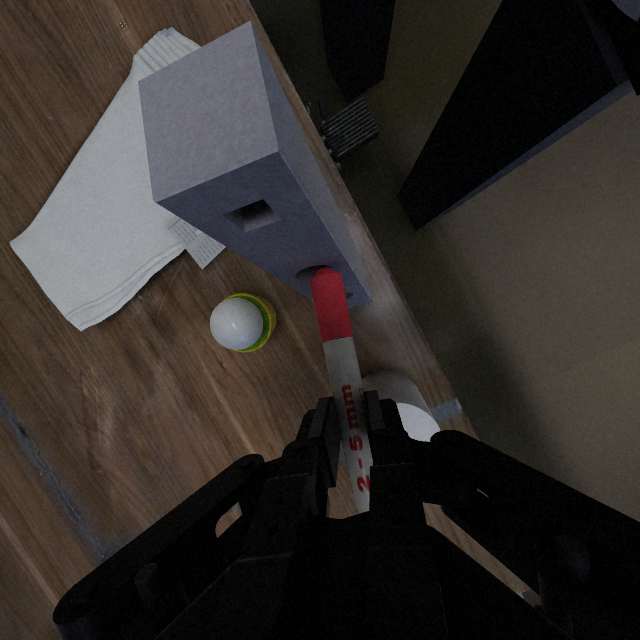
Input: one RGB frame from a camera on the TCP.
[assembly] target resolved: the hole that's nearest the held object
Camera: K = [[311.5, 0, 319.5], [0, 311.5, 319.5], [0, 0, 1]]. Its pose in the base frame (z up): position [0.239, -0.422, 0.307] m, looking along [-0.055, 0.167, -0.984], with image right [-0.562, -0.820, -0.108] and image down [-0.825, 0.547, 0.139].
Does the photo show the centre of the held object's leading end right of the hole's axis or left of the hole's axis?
right
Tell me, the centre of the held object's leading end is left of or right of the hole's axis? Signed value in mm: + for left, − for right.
-5.8
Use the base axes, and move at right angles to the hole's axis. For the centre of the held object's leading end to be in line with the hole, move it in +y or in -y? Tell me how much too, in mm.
6.1 mm +y
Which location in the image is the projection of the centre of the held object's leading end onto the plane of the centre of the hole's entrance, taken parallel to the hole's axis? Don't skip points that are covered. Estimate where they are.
[323, 268]
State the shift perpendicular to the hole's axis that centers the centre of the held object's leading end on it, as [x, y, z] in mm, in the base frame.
[1.2, 6.1, -3.1]
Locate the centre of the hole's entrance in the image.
[313, 272]
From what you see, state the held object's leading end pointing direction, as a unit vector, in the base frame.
[0.89, -0.35, -0.31]
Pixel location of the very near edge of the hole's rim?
[311, 266]
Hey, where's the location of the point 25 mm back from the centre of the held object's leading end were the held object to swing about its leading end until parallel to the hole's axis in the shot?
[334, 315]
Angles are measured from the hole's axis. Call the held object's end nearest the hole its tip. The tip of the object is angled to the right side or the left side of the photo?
It is angled to the right side.
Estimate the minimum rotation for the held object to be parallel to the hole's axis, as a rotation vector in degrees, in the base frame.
[0, -1, 2]
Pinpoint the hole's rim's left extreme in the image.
[295, 277]
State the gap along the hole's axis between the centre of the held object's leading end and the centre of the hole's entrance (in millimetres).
1.5
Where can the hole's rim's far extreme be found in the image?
[315, 278]
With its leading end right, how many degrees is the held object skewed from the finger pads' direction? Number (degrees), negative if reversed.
-2
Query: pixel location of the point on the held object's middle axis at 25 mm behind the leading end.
[332, 315]
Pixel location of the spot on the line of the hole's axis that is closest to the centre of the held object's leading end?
[314, 275]
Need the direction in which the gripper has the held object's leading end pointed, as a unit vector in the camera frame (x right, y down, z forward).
[-0.18, -0.96, 0.20]
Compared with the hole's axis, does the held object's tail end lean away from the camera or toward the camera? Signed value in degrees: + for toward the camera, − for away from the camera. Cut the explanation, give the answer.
+1
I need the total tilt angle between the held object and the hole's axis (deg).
2
